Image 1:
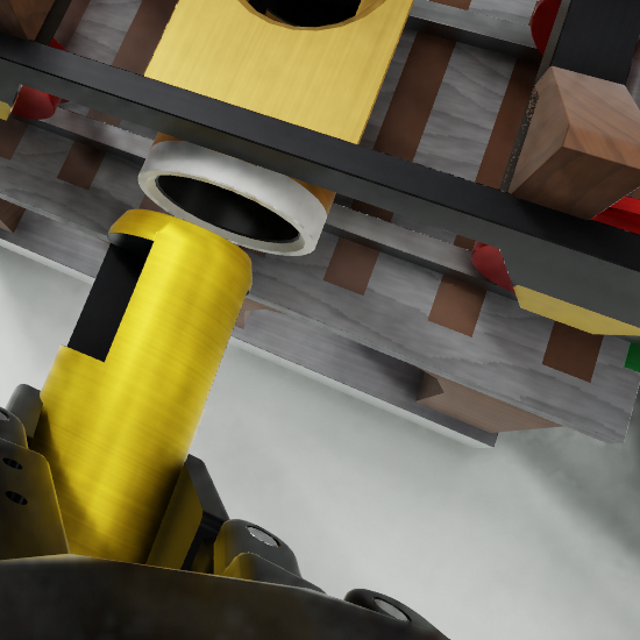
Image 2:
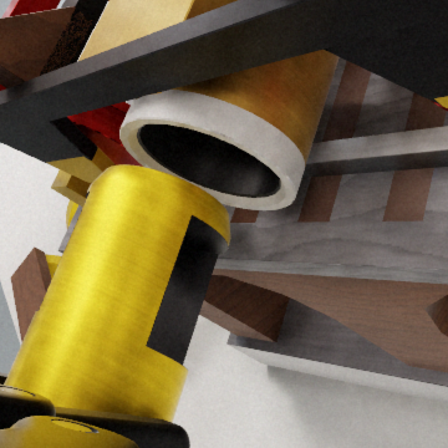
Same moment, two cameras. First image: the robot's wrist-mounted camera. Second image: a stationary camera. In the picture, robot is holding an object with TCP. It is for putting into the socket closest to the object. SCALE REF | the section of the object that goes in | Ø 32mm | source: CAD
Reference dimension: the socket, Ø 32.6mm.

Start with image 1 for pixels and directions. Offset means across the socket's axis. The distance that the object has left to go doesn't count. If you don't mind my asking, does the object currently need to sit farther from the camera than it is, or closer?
farther

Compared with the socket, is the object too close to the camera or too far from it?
Too close

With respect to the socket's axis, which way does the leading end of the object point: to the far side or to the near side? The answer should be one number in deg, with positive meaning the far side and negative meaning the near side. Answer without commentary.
0
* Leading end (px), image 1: x=187, y=237
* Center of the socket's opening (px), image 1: x=223, y=213
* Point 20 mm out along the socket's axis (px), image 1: x=188, y=296
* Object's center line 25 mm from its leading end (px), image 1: x=143, y=346
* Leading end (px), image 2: x=166, y=195
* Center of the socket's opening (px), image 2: x=204, y=166
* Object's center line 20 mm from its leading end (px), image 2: x=132, y=285
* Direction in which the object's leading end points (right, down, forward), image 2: [0.33, -0.81, 0.48]
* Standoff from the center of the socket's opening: 0.0087 m
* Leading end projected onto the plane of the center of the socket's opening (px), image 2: x=180, y=159
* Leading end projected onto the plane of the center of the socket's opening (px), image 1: x=202, y=201

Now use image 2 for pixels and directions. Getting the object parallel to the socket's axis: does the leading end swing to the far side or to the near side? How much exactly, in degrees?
Near side, 1 deg
